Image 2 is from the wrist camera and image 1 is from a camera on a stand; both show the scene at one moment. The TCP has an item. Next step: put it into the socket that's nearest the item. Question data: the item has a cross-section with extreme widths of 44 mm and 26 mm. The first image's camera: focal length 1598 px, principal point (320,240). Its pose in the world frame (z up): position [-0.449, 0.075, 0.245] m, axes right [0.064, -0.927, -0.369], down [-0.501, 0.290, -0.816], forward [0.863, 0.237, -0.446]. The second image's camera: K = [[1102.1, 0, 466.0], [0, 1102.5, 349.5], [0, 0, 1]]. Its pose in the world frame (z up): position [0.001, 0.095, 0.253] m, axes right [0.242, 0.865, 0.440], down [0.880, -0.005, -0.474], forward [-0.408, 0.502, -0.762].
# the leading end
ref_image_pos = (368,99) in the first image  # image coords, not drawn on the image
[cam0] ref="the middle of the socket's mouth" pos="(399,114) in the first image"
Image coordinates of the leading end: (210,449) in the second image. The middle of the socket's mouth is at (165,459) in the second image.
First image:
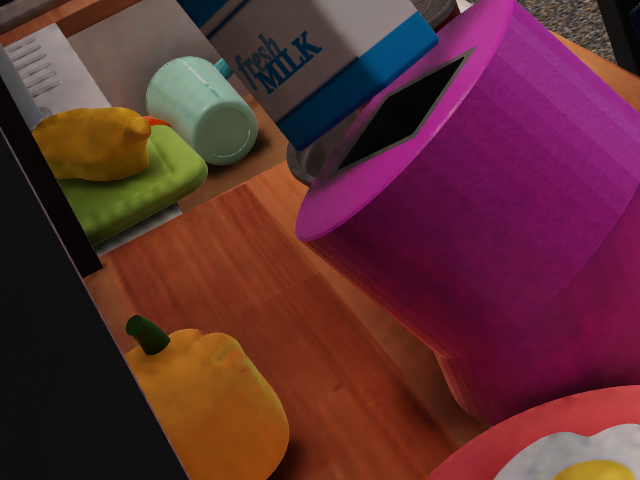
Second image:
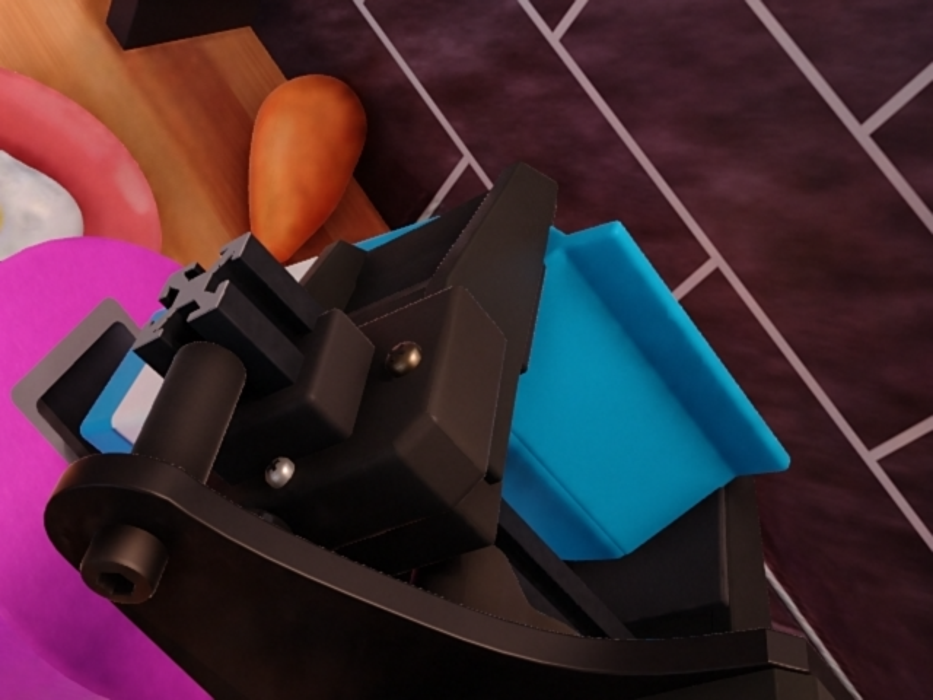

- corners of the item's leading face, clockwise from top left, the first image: (297,155), (354,108), (444,39), (385,88)
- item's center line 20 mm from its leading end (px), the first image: (320,38)
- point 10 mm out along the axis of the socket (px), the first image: (370,90)
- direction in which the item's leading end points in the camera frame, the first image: [0.62, 0.78, 0.07]
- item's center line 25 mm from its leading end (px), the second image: (309,431)
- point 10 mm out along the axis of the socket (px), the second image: (205,440)
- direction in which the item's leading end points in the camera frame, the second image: [-0.76, 0.17, 0.63]
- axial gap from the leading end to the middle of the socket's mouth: 8.5 mm
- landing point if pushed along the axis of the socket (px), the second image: (176,465)
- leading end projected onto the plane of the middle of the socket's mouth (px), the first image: (393,119)
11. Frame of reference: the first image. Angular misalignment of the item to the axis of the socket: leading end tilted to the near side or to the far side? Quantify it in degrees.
10 degrees to the near side
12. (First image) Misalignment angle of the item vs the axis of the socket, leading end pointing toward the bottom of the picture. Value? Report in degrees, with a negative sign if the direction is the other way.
11
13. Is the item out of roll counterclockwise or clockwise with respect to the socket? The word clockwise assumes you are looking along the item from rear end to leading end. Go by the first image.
counterclockwise
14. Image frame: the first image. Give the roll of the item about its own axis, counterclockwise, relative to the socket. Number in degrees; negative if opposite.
13
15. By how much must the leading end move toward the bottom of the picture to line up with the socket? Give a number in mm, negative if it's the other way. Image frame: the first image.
-2.0
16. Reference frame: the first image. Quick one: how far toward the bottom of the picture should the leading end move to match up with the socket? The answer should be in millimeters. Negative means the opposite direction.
-2.0
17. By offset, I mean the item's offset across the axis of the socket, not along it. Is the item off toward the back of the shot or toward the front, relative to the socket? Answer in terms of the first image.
Toward the back
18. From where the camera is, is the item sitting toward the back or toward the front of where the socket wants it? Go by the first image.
back
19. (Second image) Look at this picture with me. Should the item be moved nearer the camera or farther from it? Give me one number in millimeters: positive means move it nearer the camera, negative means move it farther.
+1.8 mm
